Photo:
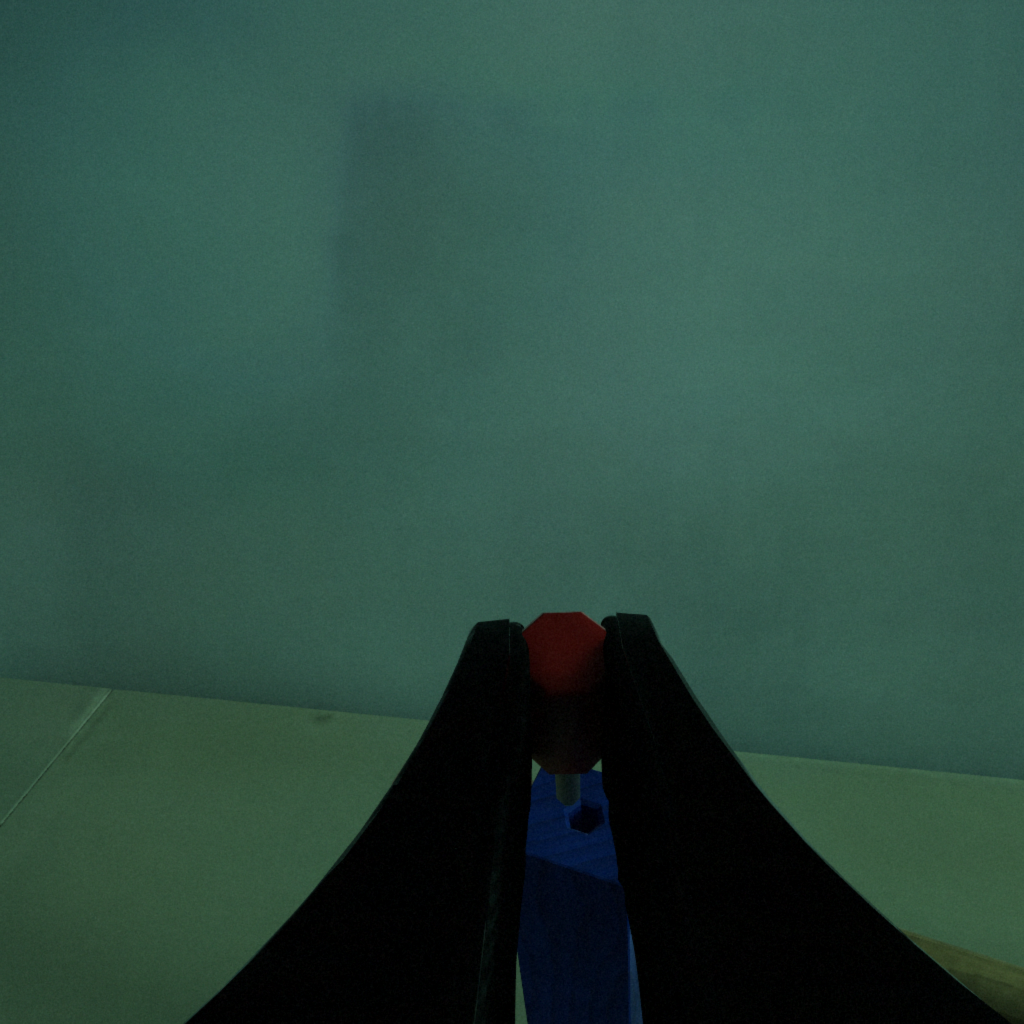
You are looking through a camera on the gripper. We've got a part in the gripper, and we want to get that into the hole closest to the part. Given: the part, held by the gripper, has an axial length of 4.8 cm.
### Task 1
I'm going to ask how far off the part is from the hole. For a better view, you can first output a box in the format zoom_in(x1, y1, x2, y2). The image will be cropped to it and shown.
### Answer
zoom_in(400, 620, 730, 950)
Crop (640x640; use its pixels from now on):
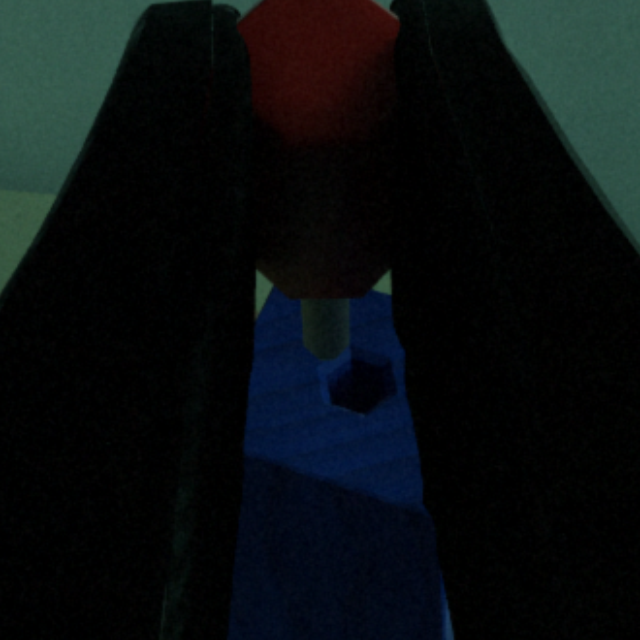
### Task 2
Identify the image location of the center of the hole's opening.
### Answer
(357, 380)
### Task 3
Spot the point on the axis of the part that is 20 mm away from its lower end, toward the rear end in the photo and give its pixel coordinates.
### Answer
(323, 247)
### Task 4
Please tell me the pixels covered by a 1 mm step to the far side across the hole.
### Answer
8.8
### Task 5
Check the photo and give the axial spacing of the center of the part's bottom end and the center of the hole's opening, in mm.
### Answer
13.0
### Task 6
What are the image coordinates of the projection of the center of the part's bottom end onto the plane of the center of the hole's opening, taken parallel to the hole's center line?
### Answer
(333, 440)
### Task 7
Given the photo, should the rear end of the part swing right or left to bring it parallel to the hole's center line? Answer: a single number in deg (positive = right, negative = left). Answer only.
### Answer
-1
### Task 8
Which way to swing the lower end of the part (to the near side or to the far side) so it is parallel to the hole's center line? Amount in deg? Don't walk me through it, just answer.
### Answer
16 degrees to the near side
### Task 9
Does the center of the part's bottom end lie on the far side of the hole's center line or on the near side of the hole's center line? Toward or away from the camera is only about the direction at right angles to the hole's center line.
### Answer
Near side
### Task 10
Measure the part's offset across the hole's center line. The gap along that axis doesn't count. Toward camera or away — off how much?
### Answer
6.5 mm toward the camera.
